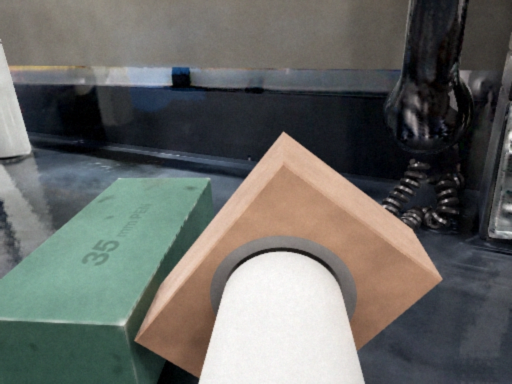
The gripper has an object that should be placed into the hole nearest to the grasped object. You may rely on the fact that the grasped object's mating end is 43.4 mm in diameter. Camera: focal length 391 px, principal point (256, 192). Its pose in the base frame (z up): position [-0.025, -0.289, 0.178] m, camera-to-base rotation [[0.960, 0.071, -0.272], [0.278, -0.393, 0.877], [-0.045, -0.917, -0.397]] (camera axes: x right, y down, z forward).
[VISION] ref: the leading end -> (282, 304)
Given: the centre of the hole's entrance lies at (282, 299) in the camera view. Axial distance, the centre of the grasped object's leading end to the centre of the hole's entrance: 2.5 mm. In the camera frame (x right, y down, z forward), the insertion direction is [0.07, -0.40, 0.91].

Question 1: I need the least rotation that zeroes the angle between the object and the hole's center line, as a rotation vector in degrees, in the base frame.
[6, 1, 0]
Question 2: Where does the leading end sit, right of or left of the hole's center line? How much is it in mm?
0 mm
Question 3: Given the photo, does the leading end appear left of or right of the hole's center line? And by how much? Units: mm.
0 mm
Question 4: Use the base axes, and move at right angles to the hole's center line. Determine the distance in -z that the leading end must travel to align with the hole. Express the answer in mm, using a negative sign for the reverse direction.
-1
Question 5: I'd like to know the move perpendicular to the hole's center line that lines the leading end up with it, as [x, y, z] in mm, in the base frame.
[0.1, 0.0, 0.5]
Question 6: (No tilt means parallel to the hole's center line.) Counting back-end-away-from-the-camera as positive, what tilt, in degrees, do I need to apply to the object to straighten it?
6 degrees
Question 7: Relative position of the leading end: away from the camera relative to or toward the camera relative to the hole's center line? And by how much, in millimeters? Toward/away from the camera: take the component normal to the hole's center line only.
Away, 1 mm
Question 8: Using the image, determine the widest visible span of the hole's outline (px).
121 px
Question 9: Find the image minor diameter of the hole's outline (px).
97 px
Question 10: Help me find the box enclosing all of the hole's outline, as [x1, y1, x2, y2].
[222, 247, 343, 345]
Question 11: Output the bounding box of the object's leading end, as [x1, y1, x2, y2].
[222, 250, 342, 354]
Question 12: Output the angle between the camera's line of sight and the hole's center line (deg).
39°
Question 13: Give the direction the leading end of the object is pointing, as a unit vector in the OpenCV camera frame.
[0.07, -0.30, 0.95]
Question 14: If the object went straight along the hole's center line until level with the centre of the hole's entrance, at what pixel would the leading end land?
(282, 300)
